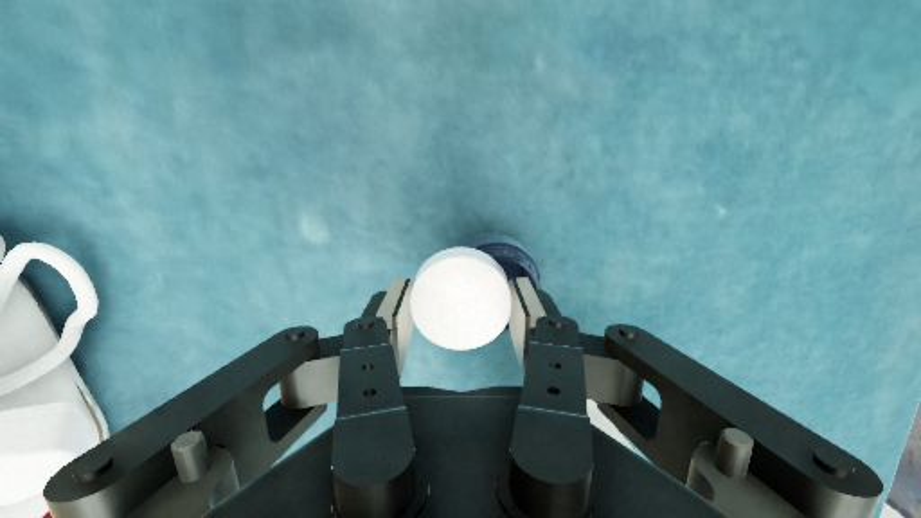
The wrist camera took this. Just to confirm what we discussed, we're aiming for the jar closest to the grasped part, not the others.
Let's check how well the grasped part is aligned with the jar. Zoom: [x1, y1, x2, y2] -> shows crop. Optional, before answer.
[360, 140, 620, 400]
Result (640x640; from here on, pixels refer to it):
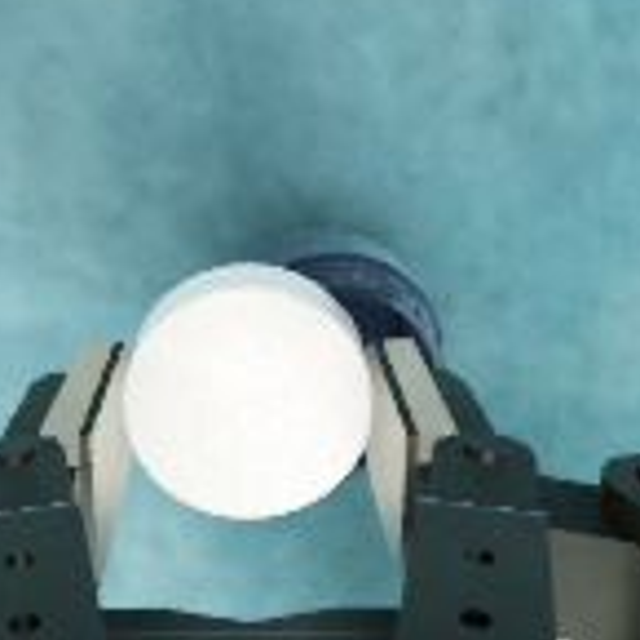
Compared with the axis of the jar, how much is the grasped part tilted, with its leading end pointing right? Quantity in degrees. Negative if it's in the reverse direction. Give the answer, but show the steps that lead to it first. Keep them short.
Leading end at [248, 377]
10 mm back along its center line: [248, 402]
If it were straight, that would be at [253, 401]
The difference has a component of 4.7 px left
At about 6.25 px/mm, that's 4.7 / 6.25 = 0.8 mm
Its rear end leans asin(0.8 / 10) = 5° that way, so its leading end points right
Final answer: 5
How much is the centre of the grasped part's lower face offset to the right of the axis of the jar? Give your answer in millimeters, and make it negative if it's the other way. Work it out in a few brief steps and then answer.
Leading end at [248, 377], jar at [343, 385]
Gap along the axis ≈ 2.2 mm
Pushed straight on, it lands at [247, 372]
Its miss has a component of 87.9 px left
Scale that way ≈ 5.78 px/mm
Offset = 87.9 / 5.78 = 15.2 mm
Final answer: -15.2
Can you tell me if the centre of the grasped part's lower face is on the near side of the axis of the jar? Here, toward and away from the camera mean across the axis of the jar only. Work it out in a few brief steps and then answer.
Leading end at [248, 377], jar at [343, 385]
Gap along the axis ≈ 2.2 mm
Pushed straight on, it lands at [247, 372]
Its miss has a component of 41.5 px to the near side
Scale that way ≈ 5.37 px/mm
Offset = 41.5 / 5.37 = 7.7 mm
Final answer: Yes
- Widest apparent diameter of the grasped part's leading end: 236 px
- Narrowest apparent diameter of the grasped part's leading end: 218 px
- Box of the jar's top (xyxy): [241, 287, 445, 479]
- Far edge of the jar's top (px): [370, 475]
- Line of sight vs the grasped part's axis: 23 degrees
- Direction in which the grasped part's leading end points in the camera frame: [0.00, -0.31, 0.95]
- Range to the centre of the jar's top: 17.1 cm
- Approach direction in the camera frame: [-0.07, -0.29, 0.95]
